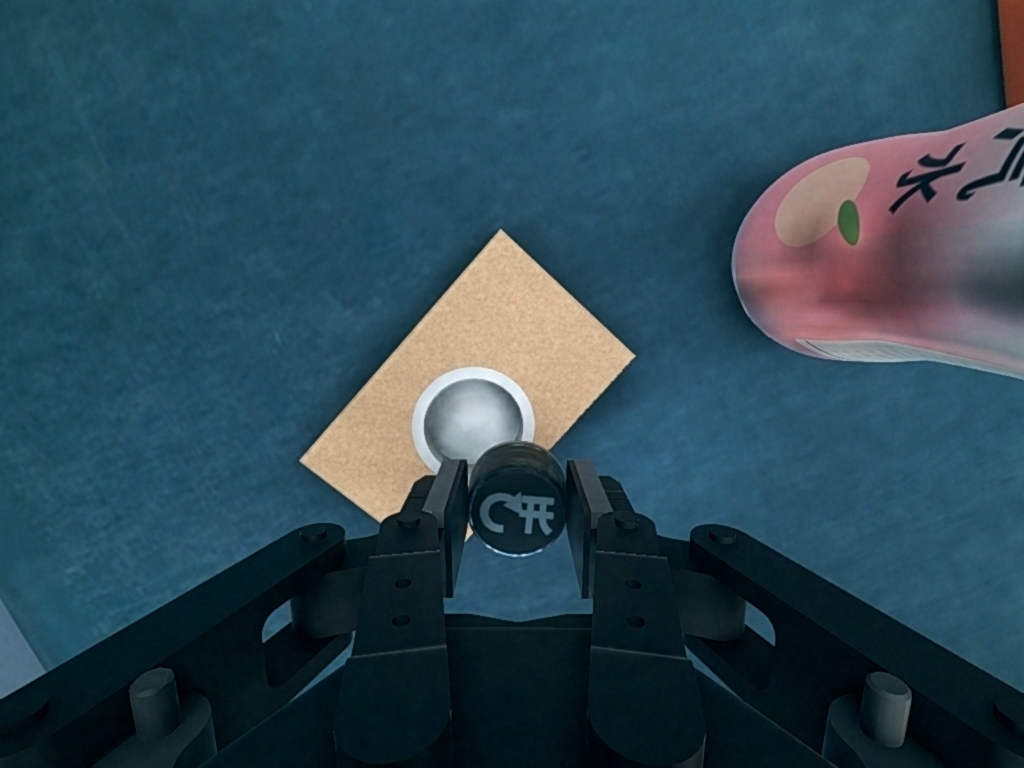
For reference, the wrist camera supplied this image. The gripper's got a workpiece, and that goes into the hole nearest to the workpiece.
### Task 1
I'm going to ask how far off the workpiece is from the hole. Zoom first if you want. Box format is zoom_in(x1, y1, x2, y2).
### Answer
zoom_in(370, 330, 640, 600)
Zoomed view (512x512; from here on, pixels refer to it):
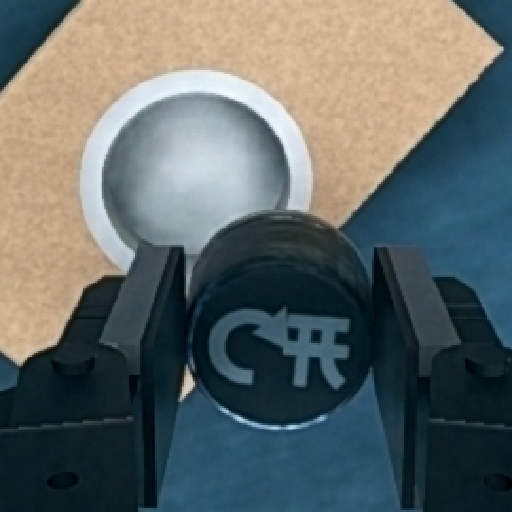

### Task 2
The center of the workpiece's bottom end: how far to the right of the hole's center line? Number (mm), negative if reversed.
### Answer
11

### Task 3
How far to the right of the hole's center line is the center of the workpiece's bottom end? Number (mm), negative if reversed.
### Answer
11

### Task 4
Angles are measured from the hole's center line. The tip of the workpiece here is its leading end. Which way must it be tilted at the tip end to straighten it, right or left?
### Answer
left

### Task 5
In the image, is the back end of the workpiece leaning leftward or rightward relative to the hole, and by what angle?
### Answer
Leftward, 6°

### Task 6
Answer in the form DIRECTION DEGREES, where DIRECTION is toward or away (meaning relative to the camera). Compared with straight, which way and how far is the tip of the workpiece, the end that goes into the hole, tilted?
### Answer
toward 3

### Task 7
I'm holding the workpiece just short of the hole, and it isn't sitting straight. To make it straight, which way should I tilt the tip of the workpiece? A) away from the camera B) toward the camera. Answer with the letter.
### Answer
A

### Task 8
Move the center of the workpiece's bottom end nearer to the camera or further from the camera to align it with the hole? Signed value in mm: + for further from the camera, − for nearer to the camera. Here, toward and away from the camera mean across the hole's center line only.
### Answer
-15

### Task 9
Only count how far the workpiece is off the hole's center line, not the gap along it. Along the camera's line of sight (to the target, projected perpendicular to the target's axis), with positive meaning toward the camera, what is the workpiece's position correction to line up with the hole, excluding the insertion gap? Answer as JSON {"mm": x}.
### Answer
{"mm": 15}
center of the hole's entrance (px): (197, 184)
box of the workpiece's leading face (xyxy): [189, 208, 370, 375]
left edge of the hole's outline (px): (102, 200)
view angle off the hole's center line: 15°
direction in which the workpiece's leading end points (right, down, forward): [0.02, -0.25, 0.97]
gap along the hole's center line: 22 mm
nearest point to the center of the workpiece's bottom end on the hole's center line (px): (198, 219)
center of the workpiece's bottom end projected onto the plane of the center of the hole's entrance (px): (269, 251)
